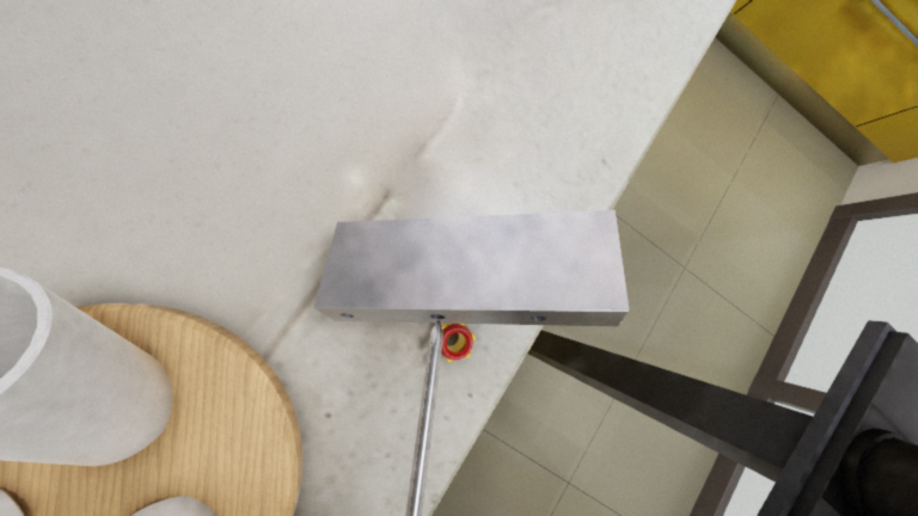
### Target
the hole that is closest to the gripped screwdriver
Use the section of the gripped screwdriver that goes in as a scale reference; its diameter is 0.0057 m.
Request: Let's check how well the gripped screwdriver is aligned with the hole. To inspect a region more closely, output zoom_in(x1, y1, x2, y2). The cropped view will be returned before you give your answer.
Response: zoom_in(380, 250, 500, 370)
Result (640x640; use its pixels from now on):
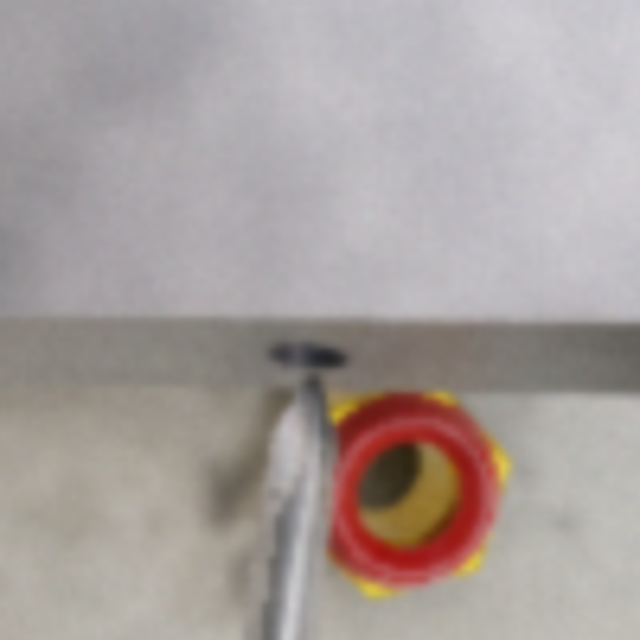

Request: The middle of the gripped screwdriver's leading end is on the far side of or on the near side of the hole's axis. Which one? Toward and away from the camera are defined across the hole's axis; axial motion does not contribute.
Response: Near side

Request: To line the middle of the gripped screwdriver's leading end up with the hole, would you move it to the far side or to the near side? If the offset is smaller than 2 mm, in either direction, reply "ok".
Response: Far side

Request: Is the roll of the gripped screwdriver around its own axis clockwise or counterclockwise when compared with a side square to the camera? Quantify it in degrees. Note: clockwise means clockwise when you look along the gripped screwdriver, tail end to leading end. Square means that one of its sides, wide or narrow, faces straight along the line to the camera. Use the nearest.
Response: Hard to tell from this view: probably between 3° clockwise and 39° counterclockwise. A closer look or another angle would help.

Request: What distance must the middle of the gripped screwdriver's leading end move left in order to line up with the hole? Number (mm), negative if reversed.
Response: 0.8

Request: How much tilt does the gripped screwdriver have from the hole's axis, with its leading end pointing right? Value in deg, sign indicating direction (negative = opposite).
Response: 1

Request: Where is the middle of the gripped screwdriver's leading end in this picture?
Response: [314, 376]

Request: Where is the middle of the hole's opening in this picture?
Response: [306, 356]

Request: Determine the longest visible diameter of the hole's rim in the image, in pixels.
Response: 83

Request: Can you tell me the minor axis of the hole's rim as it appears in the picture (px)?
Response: 25

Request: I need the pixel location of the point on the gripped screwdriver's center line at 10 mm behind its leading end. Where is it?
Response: [298, 497]

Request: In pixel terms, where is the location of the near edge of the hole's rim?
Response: [308, 344]

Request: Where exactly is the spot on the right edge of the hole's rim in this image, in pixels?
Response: [348, 361]

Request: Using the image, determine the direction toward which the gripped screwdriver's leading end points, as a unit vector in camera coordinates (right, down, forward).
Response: [0.10, -0.90, 0.43]

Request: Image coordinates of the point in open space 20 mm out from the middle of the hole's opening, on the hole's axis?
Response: [280, 597]

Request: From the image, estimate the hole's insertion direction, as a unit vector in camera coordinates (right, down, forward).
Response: [0.08, -0.89, 0.45]

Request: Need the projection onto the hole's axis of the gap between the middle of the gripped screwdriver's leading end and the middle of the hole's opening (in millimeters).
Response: 2.7

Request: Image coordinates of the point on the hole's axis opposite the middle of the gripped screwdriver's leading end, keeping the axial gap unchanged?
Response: [303, 388]

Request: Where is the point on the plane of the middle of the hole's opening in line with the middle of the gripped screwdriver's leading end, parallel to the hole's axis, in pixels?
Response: [317, 344]

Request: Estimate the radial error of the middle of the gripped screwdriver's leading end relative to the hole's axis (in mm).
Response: 3.8
